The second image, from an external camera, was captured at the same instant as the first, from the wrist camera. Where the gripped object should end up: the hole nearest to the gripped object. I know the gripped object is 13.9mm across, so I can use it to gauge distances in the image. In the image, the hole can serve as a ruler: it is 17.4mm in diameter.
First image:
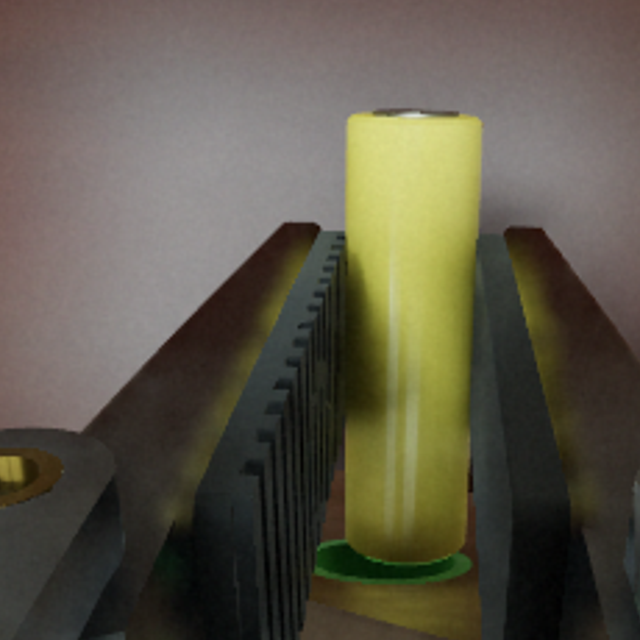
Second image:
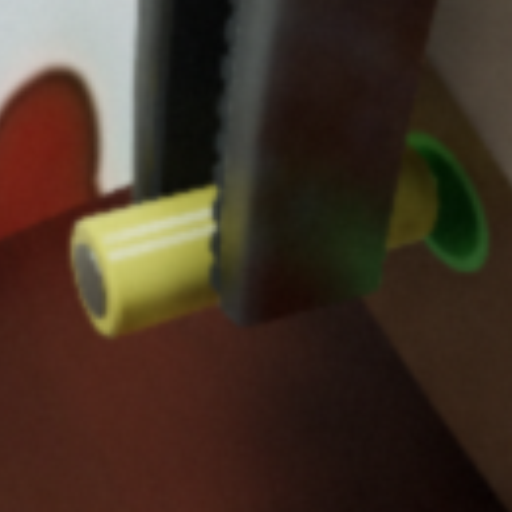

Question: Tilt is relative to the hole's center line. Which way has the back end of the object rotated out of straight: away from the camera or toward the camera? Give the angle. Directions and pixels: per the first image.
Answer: Toward the camera, 13°

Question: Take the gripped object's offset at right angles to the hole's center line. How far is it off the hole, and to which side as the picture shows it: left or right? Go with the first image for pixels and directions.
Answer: 3 mm to the right

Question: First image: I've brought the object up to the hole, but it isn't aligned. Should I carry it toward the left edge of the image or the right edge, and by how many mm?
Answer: The left edge, 3 mm

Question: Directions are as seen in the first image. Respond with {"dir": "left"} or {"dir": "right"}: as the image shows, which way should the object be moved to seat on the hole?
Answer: {"dir": "left"}

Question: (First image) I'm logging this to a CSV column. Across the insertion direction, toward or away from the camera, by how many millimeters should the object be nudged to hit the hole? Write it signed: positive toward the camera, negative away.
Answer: -2

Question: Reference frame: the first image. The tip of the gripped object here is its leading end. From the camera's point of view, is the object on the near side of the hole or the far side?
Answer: The near side.

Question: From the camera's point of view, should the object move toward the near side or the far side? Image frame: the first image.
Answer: Toward the far side.
